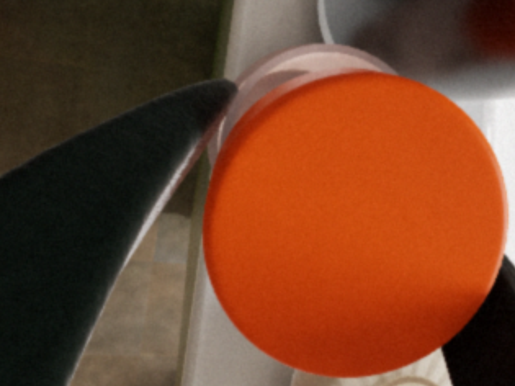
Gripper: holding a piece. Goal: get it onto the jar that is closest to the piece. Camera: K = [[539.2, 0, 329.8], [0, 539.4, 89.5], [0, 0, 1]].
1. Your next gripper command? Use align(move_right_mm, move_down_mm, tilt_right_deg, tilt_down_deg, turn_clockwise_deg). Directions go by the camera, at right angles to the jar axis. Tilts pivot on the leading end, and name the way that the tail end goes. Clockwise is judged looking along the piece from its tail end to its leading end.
align(0.4, -9.5, 4, -8, 0)
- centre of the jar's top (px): [328, 150]
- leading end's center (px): [345, 201]
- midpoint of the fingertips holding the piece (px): [339, 175]
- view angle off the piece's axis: 20.1°
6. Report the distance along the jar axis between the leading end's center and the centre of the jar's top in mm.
Can't tell exactly when looking along the axis: about 10 to 24 mm. A side view would help.
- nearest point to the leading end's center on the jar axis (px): [346, 155]
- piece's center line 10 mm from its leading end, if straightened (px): [359, 209]
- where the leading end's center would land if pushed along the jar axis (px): [327, 191]
